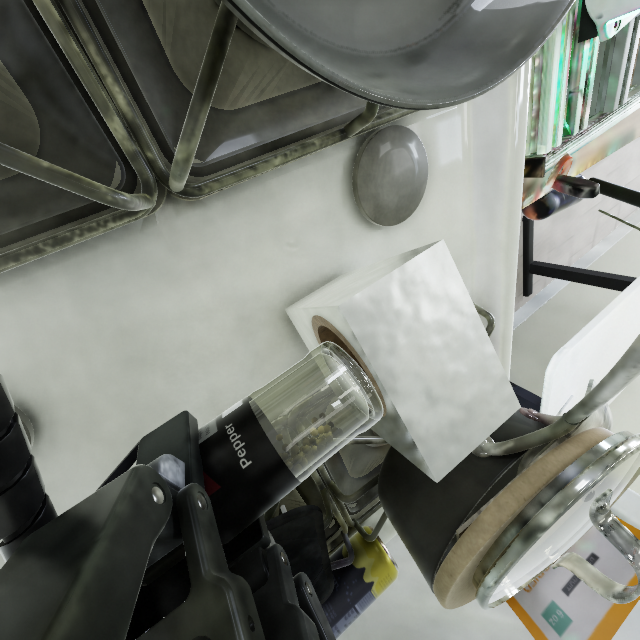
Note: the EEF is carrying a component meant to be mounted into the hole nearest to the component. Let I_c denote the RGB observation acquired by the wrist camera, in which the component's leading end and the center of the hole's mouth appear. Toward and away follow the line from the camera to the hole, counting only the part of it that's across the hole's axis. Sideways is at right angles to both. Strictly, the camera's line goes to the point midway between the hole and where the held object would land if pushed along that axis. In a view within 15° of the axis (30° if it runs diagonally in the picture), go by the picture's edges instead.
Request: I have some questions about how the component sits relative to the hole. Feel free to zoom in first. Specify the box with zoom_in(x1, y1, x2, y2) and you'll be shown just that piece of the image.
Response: zoom_in(100, 200, 440, 540)
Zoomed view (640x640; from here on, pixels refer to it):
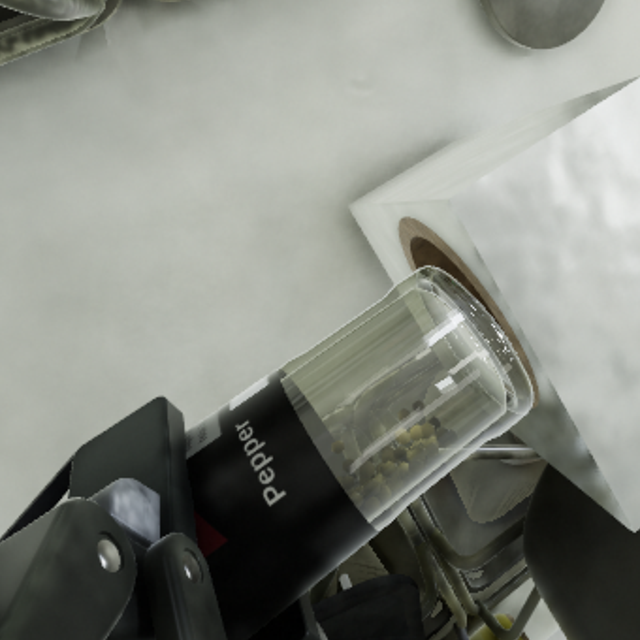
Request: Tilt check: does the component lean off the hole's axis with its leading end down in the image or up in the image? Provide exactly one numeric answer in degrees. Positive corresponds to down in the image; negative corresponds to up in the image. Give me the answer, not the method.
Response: -1
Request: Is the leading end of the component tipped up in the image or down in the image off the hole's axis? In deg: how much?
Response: 1 deg up
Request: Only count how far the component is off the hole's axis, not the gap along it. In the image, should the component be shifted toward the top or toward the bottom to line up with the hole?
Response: Toward the top
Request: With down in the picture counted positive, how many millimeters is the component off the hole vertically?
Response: 6.7 mm
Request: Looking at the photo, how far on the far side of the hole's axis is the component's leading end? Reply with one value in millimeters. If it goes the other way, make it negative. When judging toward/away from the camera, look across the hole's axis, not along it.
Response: -5.1
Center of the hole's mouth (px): [461, 311]
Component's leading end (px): [479, 331]
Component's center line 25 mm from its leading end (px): [397, 392]
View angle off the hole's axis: 77 deg
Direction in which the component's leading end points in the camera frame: [0.81, -0.54, 0.24]
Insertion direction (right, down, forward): [0.82, -0.52, 0.24]
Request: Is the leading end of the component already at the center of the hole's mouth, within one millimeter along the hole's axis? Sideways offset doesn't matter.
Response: Yes
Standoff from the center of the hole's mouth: 0.4 mm
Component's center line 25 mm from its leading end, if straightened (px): [396, 391]
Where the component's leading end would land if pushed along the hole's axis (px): [480, 330]
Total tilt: 1 deg
